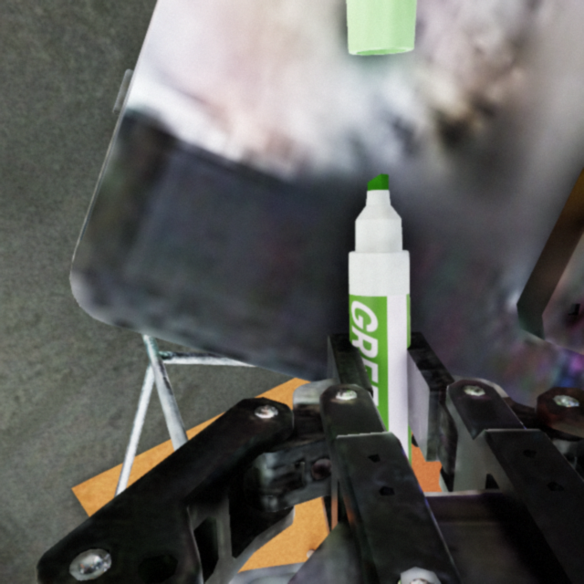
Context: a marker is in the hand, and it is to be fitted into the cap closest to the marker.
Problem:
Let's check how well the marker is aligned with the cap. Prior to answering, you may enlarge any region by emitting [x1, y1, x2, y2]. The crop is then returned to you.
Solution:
[200, 0, 560, 360]
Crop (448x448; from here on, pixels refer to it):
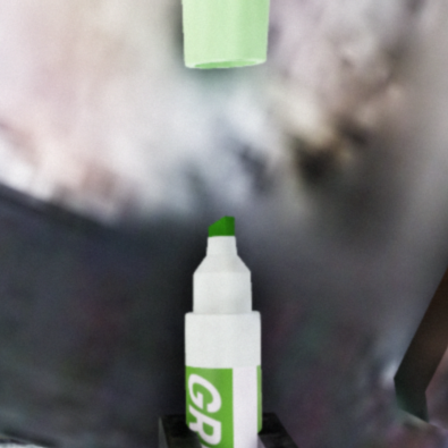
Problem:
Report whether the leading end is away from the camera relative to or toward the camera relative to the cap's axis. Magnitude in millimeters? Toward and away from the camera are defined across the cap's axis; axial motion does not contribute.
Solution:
Hard to tell from this view: somewhere between 7.0 mm toward and 5.0 mm away. A closer look or another angle would help.
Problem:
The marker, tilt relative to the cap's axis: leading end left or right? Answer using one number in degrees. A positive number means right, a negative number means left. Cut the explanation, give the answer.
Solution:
-1
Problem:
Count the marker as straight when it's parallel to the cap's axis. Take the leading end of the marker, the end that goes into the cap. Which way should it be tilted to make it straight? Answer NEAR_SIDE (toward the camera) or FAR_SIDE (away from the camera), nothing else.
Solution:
NEAR_SIDE
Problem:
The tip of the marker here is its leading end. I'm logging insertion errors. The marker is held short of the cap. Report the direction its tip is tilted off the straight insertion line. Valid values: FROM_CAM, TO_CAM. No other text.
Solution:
FROM_CAM
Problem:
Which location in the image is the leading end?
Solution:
(223,217)
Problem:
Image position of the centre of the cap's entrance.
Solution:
(225,64)
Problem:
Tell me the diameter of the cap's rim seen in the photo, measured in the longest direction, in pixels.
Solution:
63 px
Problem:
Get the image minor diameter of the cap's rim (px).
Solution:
6 px
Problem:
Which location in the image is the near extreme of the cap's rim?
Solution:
(225,61)
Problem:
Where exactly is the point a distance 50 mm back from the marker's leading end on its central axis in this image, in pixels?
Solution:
(225,434)
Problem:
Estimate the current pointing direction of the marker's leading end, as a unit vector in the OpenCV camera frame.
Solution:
[-0.03, -0.99, -0.10]
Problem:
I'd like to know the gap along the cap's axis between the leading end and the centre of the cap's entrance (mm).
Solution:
32.0 mm
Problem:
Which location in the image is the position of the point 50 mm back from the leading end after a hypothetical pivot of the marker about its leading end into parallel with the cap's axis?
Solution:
(221,421)
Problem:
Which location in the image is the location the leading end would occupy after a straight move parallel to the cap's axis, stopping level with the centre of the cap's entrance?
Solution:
(224,63)
